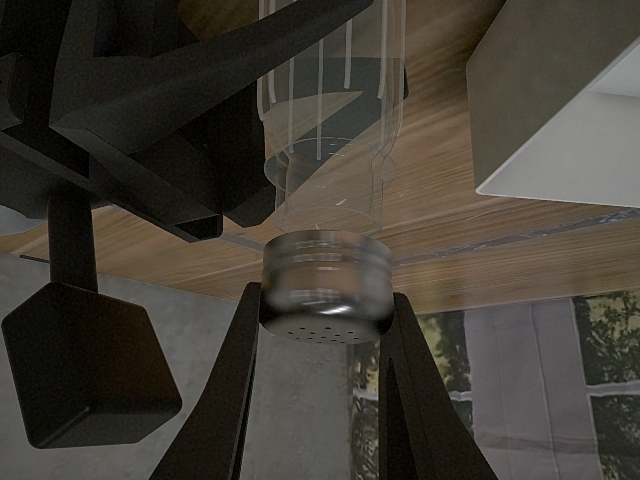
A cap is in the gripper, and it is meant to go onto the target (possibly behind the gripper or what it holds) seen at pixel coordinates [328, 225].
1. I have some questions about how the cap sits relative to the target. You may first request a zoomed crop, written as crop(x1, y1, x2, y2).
crop(260, 150, 490, 380)
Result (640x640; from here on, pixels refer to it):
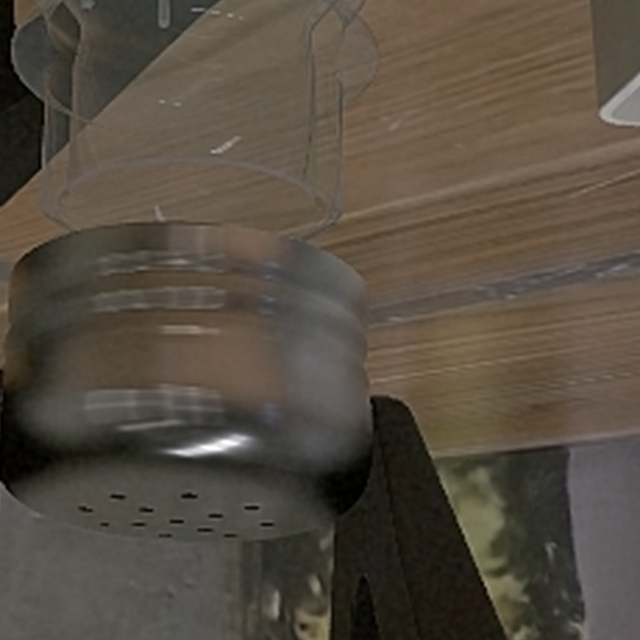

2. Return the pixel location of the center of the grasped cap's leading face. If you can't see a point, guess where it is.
(189, 294)

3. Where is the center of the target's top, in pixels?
(191, 209)

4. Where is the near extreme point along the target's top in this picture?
(192, 151)

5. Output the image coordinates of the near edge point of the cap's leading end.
(191, 220)

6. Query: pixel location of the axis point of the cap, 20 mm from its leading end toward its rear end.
(177, 506)

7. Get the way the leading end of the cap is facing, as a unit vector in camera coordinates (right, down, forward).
[0.06, -0.92, 0.39]

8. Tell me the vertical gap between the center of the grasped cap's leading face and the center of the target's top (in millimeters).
10.4 mm

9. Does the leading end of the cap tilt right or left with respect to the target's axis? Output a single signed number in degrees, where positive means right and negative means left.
1

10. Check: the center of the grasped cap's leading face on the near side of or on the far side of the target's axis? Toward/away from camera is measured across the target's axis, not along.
near side

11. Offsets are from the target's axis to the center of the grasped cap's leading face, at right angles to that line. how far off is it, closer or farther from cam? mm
closer, 5.5 mm

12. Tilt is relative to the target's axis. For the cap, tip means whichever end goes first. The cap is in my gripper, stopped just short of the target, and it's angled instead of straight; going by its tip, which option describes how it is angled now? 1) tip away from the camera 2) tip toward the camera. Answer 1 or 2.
1

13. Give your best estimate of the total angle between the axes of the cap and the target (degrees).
5°
